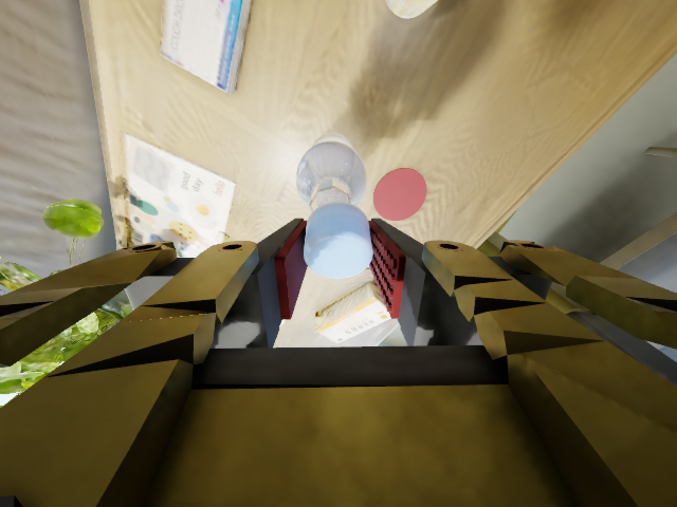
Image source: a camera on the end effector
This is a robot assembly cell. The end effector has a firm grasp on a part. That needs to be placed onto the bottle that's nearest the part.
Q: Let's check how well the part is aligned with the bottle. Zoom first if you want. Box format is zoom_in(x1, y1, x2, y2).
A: zoom_in(280, 150, 400, 270)
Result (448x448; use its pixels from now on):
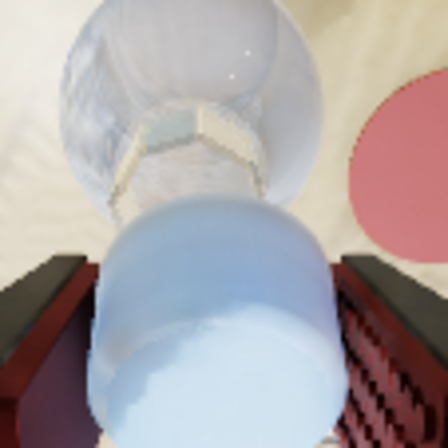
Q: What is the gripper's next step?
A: Swing the part's rear end 13° towards the camera, pivoting on its leading end. Move the part 4 mm left and 2 mm towards the camera. Then guide it straight on.
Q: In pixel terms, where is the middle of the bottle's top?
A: [189, 214]
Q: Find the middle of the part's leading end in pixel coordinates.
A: [215, 287]
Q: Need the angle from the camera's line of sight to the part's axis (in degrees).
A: 39
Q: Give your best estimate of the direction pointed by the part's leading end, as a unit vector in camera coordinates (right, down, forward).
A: [-0.02, -0.73, 0.68]
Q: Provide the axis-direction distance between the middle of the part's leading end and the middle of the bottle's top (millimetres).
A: 23
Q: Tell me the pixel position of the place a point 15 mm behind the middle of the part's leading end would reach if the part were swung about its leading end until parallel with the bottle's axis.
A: [217, 341]
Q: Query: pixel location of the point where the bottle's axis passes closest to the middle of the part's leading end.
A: [188, 274]
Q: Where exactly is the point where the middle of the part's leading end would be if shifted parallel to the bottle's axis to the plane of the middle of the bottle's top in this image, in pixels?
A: [212, 226]
